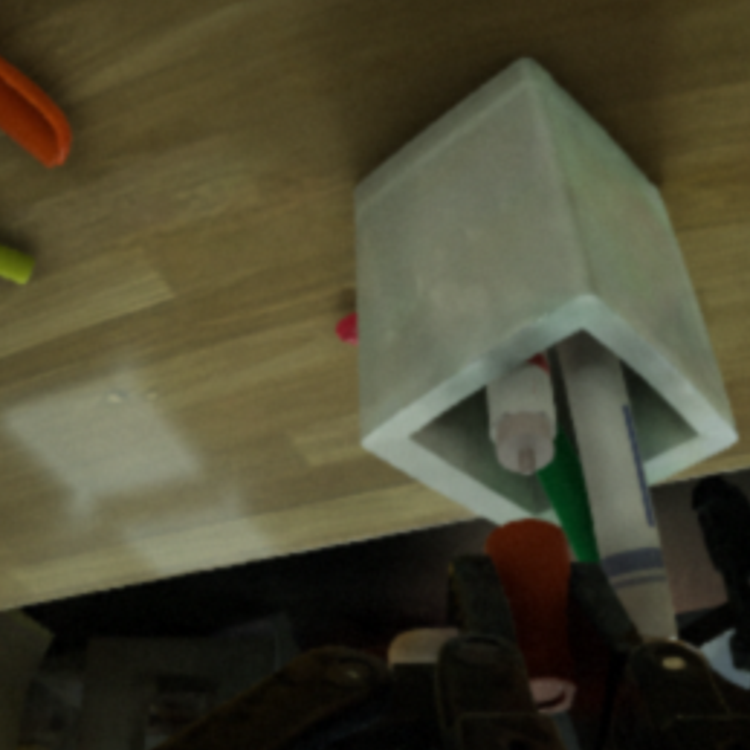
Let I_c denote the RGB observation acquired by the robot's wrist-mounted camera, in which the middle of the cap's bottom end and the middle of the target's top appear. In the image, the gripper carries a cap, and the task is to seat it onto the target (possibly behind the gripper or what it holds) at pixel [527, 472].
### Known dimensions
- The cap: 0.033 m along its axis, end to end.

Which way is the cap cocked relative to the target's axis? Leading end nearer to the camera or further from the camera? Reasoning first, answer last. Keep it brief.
Leading end at (525, 544)
30 mm back along its center line: (539, 682)
If it were straight, that would be at (541, 691)
The difference has a component of 7.9 px nearer to the camera
At about 2.07 px/mm, that's 7.9 / 2.07 = 3.8 mm
Its back end leans asin(3.8 / 30) = 7° that way, so its leading end points further from the camera
Answer: further
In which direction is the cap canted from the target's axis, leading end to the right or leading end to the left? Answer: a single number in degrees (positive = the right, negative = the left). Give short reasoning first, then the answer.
Leading end at (525, 544)
30 mm back along its center line: (539, 682)
If it were straight, that would be at (541, 691)
The difference has a component of 1.4 px to the left
At about 5.75 px/mm, that's 1.4 / 5.75 = 0.2 mm
Its back end leans asin(0.2 / 30) = 0° that way
Answer: 0
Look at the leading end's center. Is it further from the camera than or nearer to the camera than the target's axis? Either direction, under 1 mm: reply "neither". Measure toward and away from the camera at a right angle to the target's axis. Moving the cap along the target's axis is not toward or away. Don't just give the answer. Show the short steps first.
Leading end at (525, 544), target at (527, 472)
Gap along the axis ≈ 18.7 mm
Pushed straight on, it lands at (516, 463)
Its miss has a component of 10.2 px nearer to the camera
Scale that way ≈ 2.82 px/mm
Offset = 10.2 / 2.82 = 3.6 mm
Answer: nearer
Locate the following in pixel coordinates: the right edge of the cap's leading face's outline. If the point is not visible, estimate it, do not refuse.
(567, 539)
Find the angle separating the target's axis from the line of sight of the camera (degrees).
55
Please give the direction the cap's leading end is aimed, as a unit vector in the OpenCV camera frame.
[0.02, -0.80, 0.60]
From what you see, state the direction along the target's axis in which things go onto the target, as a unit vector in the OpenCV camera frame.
[-0.01, -0.87, 0.50]
